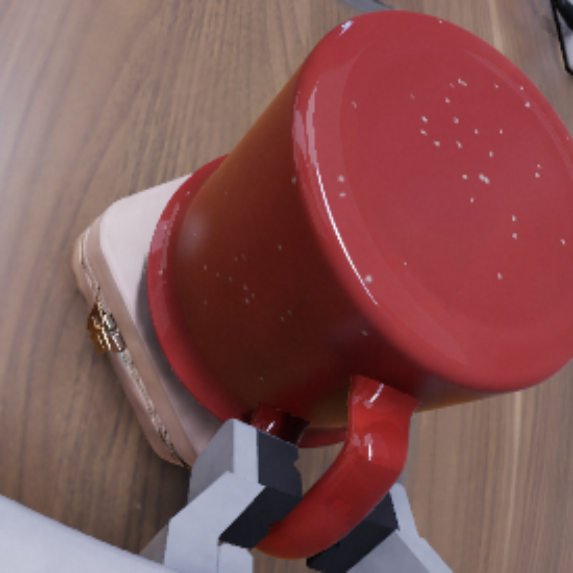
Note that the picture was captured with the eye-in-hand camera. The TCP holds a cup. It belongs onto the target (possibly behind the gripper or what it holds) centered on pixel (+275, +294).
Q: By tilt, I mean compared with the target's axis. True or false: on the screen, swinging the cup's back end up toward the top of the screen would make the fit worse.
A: True
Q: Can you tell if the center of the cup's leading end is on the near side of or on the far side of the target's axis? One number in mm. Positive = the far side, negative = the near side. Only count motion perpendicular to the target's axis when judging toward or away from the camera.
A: -8.9
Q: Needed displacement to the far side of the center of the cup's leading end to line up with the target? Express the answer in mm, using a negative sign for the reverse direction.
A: 8.9
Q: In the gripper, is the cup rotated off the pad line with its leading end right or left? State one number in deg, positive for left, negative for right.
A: 0.1
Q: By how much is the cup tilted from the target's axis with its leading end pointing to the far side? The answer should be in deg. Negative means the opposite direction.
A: 4.2
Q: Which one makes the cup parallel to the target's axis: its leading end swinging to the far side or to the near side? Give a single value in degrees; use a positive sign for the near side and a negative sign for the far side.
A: 4.2
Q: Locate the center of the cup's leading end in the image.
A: (299, 290)
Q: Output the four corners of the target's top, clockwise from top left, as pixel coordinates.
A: (108, 219), (311, 143), (405, 348), (226, 472)
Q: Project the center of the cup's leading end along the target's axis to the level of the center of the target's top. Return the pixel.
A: (254, 302)
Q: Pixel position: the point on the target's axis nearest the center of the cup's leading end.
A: (321, 280)
